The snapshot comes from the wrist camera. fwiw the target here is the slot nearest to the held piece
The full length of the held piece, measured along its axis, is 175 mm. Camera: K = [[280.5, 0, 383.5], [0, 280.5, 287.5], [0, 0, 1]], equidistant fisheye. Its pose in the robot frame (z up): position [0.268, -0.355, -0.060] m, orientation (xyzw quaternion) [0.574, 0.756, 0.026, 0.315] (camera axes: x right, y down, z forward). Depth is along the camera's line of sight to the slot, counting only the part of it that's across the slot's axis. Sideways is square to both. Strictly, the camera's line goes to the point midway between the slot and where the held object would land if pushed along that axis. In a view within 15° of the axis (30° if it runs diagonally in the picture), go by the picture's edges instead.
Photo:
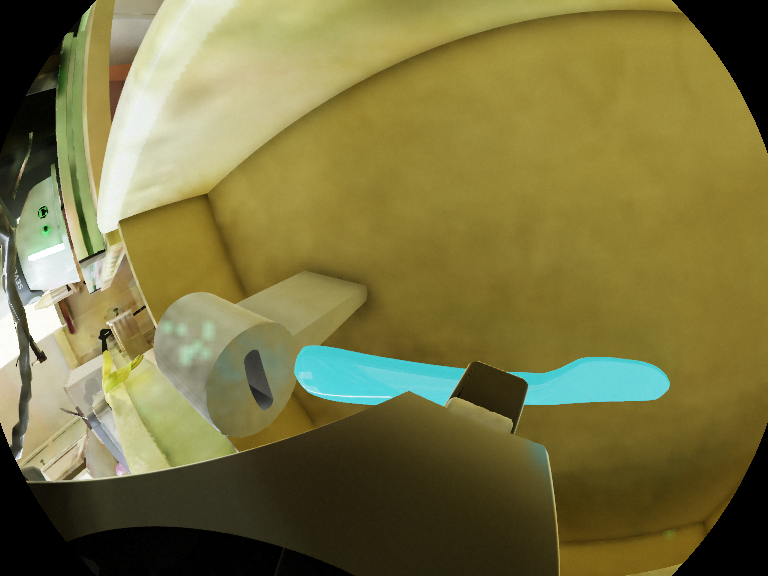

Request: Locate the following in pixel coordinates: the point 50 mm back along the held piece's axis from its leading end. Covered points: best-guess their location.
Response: (429, 387)
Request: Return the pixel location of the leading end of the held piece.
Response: (296, 369)
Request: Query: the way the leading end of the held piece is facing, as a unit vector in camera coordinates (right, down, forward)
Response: [-0.99, -0.08, 0.12]
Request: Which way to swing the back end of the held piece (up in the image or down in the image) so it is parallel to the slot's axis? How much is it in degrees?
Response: Down, 15 deg
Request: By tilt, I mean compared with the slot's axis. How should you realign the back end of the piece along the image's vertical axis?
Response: Tilt it down
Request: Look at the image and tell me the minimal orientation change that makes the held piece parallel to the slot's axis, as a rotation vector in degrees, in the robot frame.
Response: [18, 3, 0]
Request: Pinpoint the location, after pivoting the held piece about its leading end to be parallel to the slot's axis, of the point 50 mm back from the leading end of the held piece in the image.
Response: (420, 421)
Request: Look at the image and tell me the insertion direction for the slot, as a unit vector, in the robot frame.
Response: [0.14, -0.99, 0.00]
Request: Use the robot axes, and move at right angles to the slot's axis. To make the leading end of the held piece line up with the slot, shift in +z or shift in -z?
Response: +z
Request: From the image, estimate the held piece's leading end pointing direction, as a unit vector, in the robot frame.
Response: [0.13, -0.94, 0.31]
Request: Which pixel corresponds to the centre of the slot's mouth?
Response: (258, 383)
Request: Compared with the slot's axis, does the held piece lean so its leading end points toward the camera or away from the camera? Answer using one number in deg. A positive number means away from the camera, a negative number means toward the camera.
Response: -10
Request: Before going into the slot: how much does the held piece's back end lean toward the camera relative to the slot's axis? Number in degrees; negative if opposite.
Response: -10
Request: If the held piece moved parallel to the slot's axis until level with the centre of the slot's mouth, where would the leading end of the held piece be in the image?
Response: (285, 364)
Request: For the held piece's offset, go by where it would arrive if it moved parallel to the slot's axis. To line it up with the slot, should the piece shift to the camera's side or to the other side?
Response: the camera's side
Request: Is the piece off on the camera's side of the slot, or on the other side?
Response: the other side
